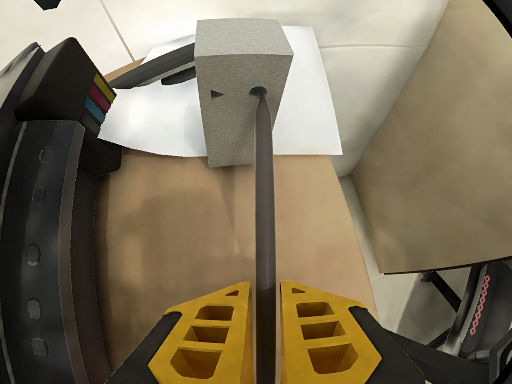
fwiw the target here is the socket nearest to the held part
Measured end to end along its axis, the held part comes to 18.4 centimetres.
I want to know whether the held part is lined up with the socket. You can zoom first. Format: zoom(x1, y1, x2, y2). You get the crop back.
zoom(220, 60, 320, 160)
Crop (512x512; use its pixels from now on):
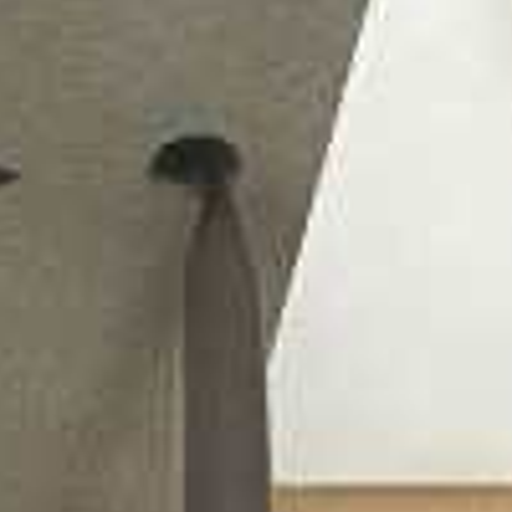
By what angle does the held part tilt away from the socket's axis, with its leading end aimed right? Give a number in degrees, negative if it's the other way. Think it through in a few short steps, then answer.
Leading end at (217, 170)
30 mm back along its center line: (223, 418)
If it were straight, that would be at (269, 404)
The difference has a component of 47.7 px left
At about 11.04 px/mm, that's 47.7 / 11.04 = 4.3 mm
Its tail end leans asin(4.3 / 30) = 8° that way, so its leading end points right
Answer: 8
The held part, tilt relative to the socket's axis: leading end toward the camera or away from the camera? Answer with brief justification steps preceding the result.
If it were straight, the held part would be seen about 46° from end-on
It's seen about 49° from end-on
Its tail end leans 49 - 46 = 3° away from the camera, so its leading end points toward the camera
Answer: toward
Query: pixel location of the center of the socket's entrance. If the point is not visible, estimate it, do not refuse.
(194, 168)
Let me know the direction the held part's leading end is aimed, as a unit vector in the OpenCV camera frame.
[-0.01, -0.96, 0.29]
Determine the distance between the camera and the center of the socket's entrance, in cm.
12.6 cm
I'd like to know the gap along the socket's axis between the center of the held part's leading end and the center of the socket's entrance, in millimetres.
0.2 mm
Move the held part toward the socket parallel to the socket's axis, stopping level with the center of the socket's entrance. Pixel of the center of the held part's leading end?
(217, 169)
